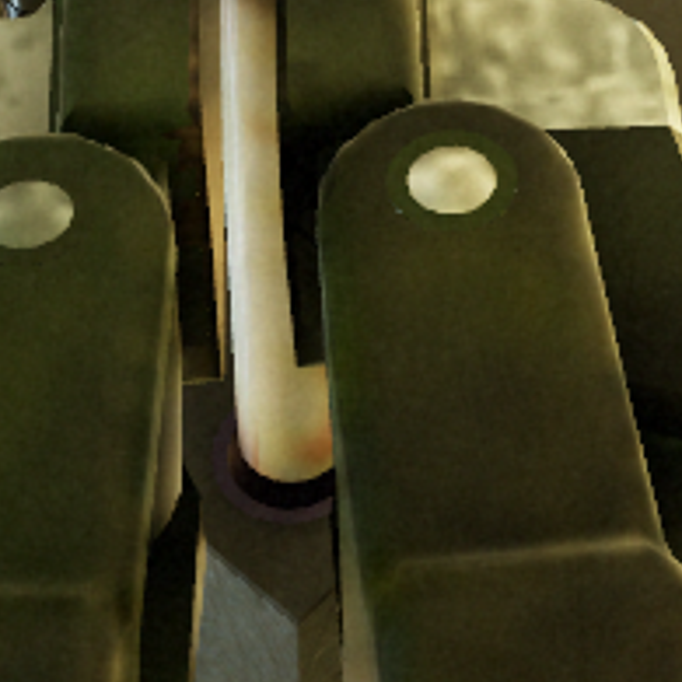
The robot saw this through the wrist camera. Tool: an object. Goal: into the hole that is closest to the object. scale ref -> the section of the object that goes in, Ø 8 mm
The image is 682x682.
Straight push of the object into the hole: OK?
Yes. It's lined up and straight, so slide it straight in.
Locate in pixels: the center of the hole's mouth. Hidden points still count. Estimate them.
(291, 453)
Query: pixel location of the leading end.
(292, 438)
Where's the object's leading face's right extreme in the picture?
(347, 436)
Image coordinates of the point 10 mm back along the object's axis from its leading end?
(290, 352)
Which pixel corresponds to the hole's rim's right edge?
(354, 451)
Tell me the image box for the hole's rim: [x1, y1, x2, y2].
[227, 399, 354, 509]
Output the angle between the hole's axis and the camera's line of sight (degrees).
34.0°
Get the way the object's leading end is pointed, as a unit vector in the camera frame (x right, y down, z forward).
[-0.02, 0.79, 0.61]
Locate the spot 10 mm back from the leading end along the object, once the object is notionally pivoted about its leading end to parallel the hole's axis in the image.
(291, 356)
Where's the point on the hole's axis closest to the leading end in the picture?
(290, 434)
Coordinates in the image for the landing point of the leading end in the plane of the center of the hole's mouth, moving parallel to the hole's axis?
(293, 457)
